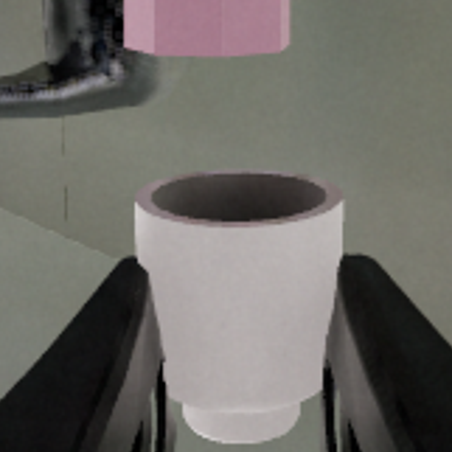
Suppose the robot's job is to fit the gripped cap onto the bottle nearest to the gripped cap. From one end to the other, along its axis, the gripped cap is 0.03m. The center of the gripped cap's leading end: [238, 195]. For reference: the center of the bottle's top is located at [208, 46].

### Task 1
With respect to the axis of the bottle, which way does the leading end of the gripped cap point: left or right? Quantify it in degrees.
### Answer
left, 0.4°

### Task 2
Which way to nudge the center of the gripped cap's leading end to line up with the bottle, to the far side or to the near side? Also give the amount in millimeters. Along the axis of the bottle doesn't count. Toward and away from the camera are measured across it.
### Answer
Hard to tell from this view: probably between 7.0 mm to the near side and 4.0 mm to the far side. A closer look or another angle would help.
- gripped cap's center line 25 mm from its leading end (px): [241, 386]
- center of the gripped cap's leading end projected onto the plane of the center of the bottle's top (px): [238, 46]
